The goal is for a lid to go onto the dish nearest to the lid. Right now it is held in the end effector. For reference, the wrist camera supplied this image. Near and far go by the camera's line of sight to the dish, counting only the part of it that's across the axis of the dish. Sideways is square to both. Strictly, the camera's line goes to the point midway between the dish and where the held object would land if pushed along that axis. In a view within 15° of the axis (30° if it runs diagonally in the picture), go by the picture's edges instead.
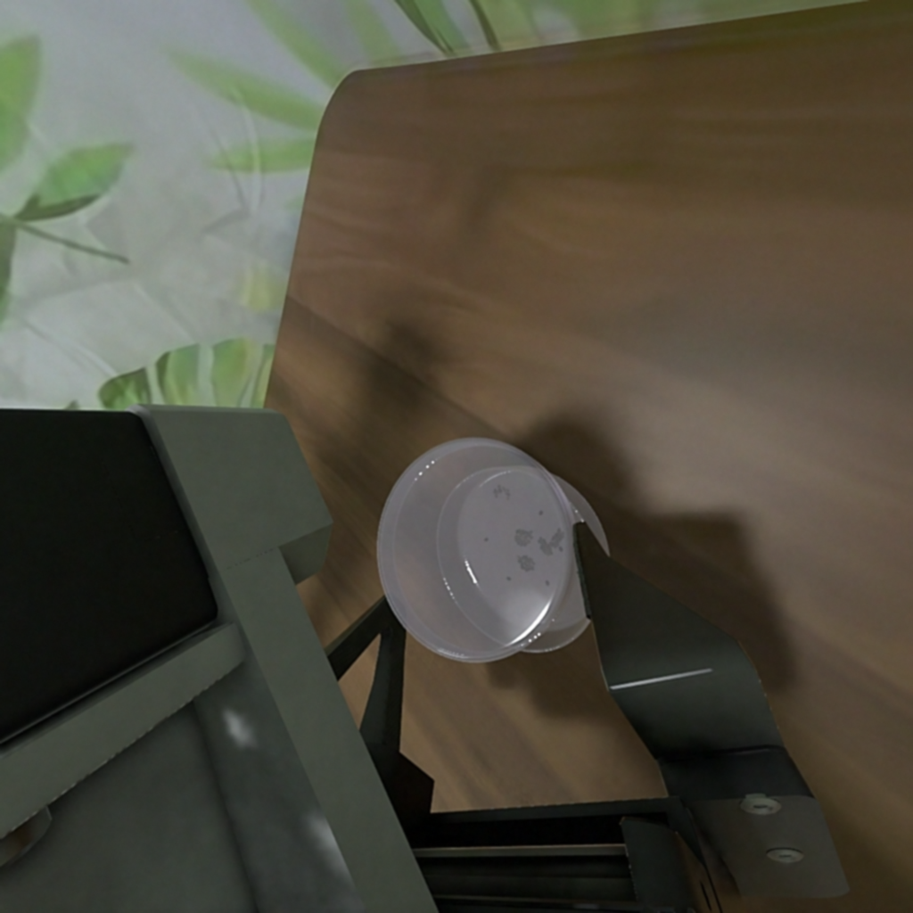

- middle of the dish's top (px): (504, 557)
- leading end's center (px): (472, 540)
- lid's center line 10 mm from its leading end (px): (462, 540)
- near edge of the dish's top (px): (585, 521)
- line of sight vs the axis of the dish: 35.0°
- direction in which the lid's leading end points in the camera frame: [0.47, 0.23, 0.85]
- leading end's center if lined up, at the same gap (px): (485, 568)
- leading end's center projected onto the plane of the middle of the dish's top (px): (492, 532)
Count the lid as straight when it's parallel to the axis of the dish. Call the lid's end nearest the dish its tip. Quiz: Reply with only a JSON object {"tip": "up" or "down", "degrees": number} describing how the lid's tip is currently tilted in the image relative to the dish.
{"tip": "down", "degrees": 9.4}
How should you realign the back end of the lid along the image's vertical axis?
Tilt it down
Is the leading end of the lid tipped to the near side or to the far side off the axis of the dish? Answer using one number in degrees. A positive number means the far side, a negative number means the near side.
15.7
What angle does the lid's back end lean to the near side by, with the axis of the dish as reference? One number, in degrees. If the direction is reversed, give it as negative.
15.7
